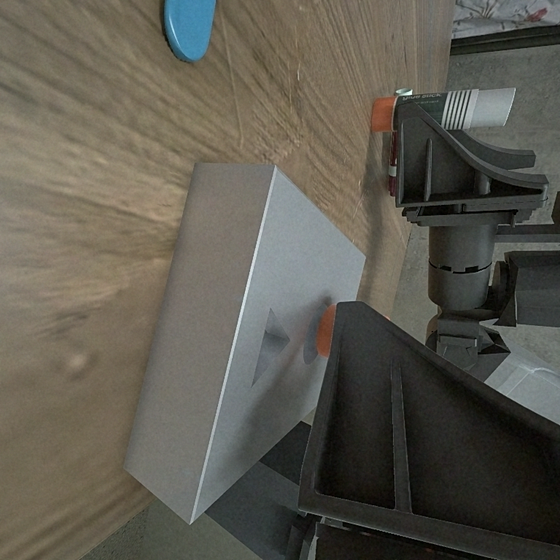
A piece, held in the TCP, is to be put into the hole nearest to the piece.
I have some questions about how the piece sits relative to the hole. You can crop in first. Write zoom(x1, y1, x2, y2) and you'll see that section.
zoom(250, 250, 390, 390)
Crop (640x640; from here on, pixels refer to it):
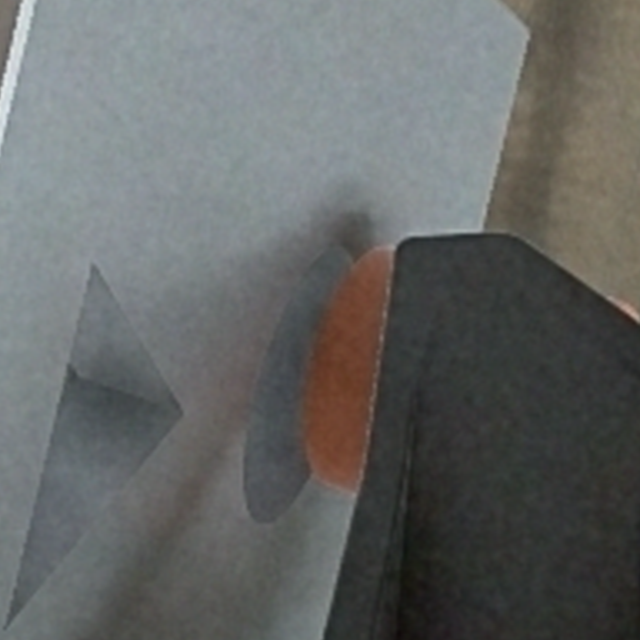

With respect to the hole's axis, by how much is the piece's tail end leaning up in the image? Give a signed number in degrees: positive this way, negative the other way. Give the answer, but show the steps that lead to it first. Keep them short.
Leading end at (362, 365)
10 mm back along its center line: (448, 390)
If it were straight, that would be at (451, 392)
The difference has a component of 1.1 px up in the image
At about 9.46 px/mm, that's 1.1 / 9.46 = 0.1 mm
Its tail end leans asin(0.1 / 10) = 1° that way, so its leading end points down in the image
Answer: 1

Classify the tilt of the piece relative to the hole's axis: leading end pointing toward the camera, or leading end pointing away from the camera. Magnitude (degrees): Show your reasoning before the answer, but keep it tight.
Leading end at (362, 365)
10 mm back along its center line: (448, 390)
If it were straight, that would be at (451, 392)
The difference has a component of 2.5 px toward the camera
At about 1.87 px/mm, that's 2.5 / 1.87 = 1.3 mm
Its tail end leans asin(1.3 / 10) = 7° that way, so its leading end points away from the camera
Answer: away, 7 degrees

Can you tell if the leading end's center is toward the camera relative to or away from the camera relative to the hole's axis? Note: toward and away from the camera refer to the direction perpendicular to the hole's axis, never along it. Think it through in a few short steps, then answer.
Leading end at (362, 365), hole at (305, 384)
Gap along the axis ≈ 4.5 mm
Pushed straight in, it lands at (324, 353)
Its miss has a component of 9.8 px away from the camera
Scale that way ≈ 2.64 px/mm
Offset = 9.8 / 2.64 = 3.7 mm
Answer: away

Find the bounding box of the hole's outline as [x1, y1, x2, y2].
[243, 246, 358, 523]

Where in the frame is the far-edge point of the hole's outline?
(342, 394)

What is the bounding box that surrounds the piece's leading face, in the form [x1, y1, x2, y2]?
[302, 245, 414, 485]

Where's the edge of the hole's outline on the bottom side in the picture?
(264, 524)

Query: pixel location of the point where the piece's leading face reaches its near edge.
(313, 348)

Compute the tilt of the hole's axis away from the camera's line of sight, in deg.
73 degrees

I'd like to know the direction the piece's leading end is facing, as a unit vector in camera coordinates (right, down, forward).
[-0.81, -0.17, 0.57]

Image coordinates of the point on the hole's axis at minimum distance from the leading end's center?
(344, 397)
